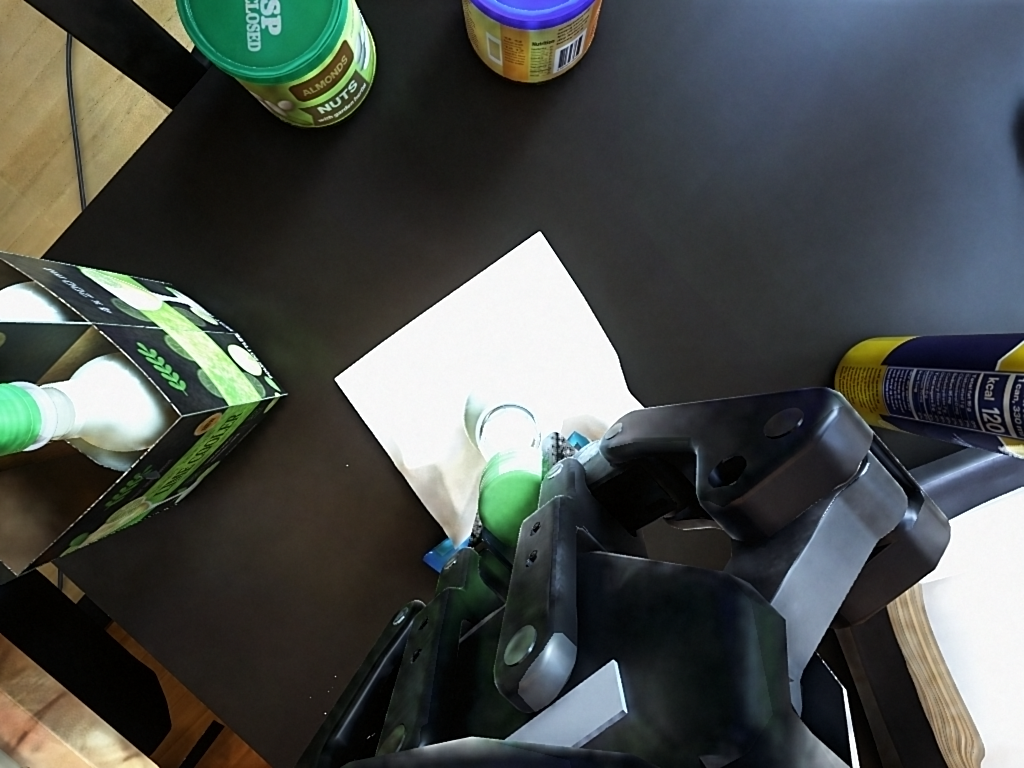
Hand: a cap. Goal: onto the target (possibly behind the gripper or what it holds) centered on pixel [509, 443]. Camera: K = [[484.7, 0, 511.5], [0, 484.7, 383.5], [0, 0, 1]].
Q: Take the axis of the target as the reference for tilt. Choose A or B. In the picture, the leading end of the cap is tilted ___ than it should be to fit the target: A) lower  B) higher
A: B
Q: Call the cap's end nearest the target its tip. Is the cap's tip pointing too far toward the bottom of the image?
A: No
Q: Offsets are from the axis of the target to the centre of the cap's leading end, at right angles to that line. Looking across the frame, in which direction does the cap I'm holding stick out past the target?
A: To the right.
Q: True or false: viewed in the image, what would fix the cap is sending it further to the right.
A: False
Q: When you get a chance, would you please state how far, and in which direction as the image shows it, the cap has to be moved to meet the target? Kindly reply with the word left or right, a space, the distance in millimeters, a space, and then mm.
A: left 4 mm
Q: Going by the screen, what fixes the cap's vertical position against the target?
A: Bring it higher
